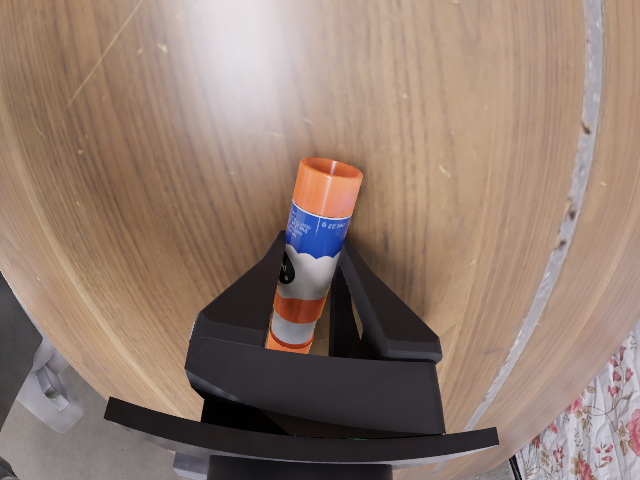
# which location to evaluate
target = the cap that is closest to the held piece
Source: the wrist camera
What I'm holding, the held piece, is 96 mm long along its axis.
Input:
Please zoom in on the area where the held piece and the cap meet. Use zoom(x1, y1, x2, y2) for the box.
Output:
zoom(170, 220, 370, 420)
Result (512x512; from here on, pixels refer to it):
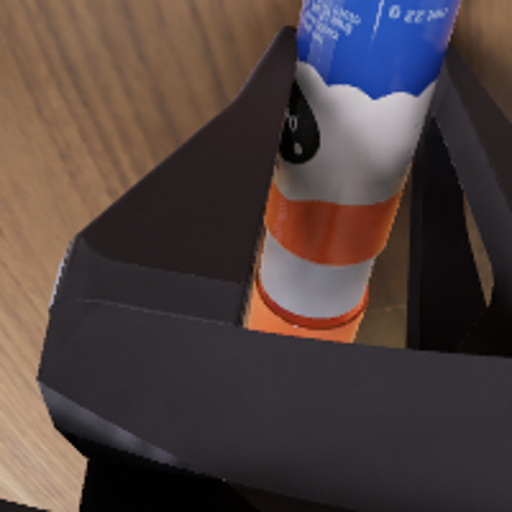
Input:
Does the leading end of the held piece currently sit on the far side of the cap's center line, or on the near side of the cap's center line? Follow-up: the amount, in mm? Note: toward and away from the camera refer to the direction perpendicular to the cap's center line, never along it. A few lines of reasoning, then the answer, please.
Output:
Leading end at [312, 277], cap at [312, 284]
Gap along the axis ≈ 7.2 mm
Pushed straight in, it lands at [307, 297]
Its miss has a component of 13.8 px to the near side
Scale that way ≈ 3.21 px/mm
Offset = 13.8 / 3.21 = 4.3 mm
Final answer: near side, 4.3 mm
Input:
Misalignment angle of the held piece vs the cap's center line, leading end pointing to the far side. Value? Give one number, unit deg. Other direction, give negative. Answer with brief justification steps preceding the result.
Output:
If it were straight, the held piece would be seen about 41° from end-on
It's seen about 44° from end-on
Its tail end leans 44 - 41 = 3° to the far side, so its leading end points to the near side
Final answer: -3
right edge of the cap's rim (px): [364, 297]
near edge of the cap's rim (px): [302, 324]
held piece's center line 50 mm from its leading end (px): [357, 97]
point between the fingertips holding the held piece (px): [361, 56]
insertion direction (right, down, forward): [-0.23, 0.82, 0.52]
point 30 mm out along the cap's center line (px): [336, 194]
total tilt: 3 degrees
